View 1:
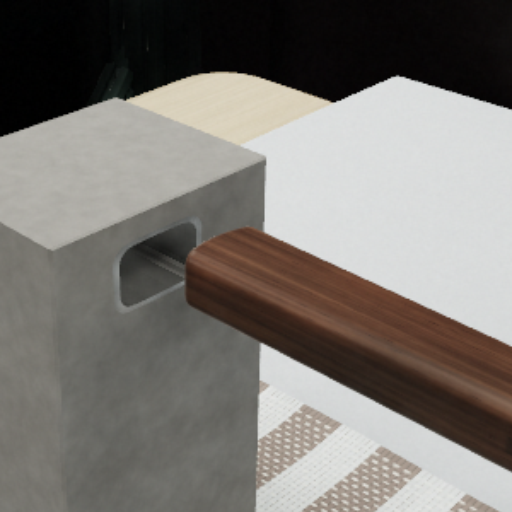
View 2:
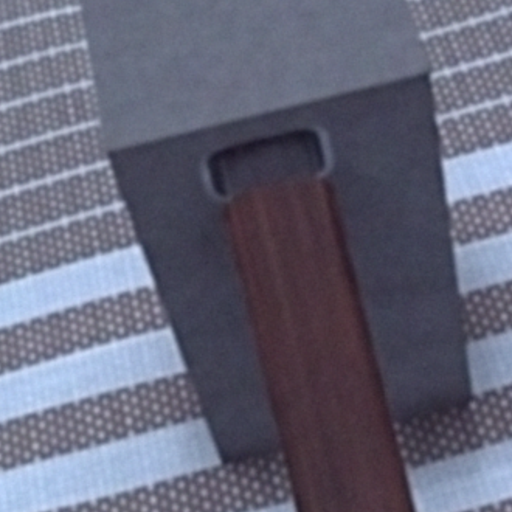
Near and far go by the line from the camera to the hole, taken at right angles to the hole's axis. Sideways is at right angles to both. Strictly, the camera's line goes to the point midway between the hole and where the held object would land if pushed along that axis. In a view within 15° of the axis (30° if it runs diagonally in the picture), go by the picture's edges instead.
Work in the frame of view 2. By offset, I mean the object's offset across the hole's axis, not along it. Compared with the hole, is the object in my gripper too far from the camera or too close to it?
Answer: It's too close to the camera.
